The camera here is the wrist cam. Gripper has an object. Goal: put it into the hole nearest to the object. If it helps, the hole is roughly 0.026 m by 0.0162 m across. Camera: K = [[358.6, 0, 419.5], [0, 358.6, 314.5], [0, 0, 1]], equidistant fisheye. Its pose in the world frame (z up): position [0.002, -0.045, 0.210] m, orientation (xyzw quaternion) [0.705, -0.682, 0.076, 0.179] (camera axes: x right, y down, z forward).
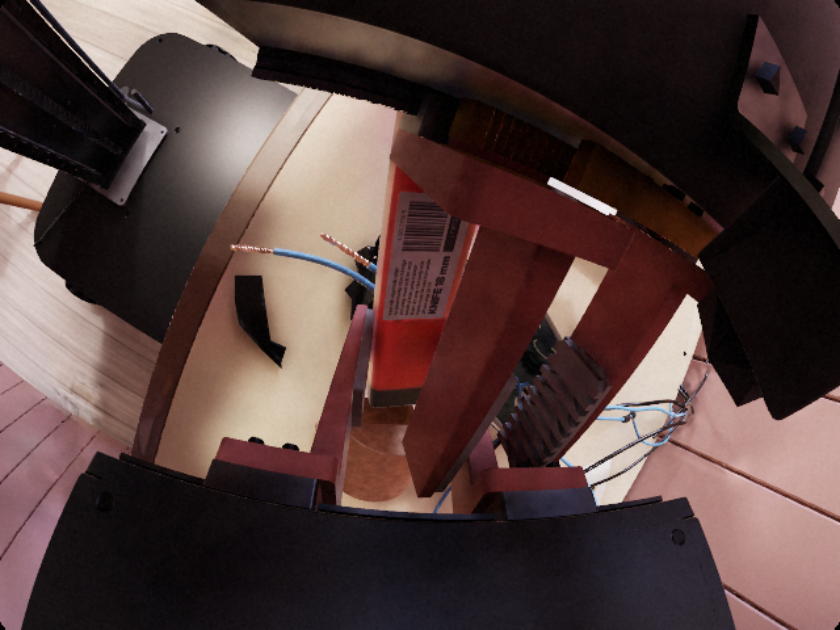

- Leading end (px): (394, 394)
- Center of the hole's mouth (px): (389, 411)
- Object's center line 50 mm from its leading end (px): (410, 315)
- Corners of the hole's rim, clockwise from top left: (360, 396), (411, 400), (418, 425), (364, 422)
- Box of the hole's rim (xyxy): [360, 396, 418, 425]
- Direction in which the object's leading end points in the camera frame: [-0.16, 0.72, 0.67]
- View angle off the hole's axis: 46°
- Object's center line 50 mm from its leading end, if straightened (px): (431, 302)
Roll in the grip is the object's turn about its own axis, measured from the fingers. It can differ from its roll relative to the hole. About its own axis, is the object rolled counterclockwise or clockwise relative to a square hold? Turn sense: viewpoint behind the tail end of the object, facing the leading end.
Counterclockwise
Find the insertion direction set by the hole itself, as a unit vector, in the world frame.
[-0.90, 0.13, -0.43]
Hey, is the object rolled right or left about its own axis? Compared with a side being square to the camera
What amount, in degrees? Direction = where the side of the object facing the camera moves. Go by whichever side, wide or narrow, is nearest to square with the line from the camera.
Right, 19°
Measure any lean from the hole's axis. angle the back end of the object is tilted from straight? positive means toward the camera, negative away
+15°
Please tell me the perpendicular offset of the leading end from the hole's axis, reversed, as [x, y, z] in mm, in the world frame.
[-0.7, 0.1, 1.6]
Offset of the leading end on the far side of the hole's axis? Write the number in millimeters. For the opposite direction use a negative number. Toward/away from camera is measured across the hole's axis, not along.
1.6
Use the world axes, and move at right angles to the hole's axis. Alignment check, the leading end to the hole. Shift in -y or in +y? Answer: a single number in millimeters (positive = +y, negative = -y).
0.1
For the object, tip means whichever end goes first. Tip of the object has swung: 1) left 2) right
2
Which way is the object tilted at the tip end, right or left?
Right
